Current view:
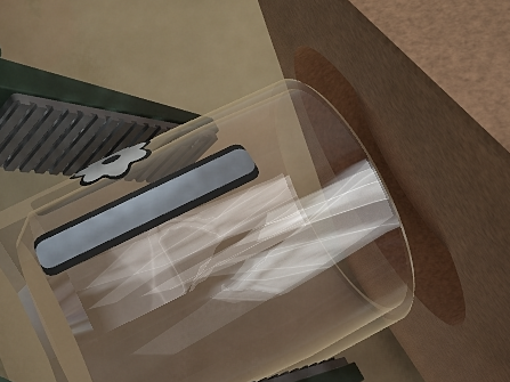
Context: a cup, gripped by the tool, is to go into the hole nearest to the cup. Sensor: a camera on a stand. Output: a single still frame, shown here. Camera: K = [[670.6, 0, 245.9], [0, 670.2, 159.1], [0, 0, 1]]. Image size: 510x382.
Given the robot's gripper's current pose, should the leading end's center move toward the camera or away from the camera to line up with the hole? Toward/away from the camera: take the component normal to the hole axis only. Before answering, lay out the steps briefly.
Leading end at [336, 198], hole at [370, 185]
Gap along the axis ≈ 6.2 mm
Pushed straight in, it lands at [356, 187]
Its miss has a component of 12.8 px away from the camera
Scale that way ≈ 0.78 px/mm
Offset = 12.8 / 0.78 = 16.4 mm
So: toward
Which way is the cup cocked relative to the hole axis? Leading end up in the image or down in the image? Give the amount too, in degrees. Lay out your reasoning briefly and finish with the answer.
Leading end at [336, 198]
50 mm back along its center line: [163, 284]
If it were straight, that would be at [168, 291]
The difference has a component of 8.4 px up in the image
At about 3.98 px/mm, that's 8.4 / 3.98 = 2.1 mm
Its tail end leans asin(2.1 / 50) = 2° that way, so its leading end points down in the image
So: 2 deg down
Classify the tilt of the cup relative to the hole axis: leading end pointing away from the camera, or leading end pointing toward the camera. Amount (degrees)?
10 deg away
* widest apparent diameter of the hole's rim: 322 px
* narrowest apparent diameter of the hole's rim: 67 px
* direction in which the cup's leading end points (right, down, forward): [0.88, -0.41, 0.23]
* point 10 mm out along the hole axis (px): [334, 205]
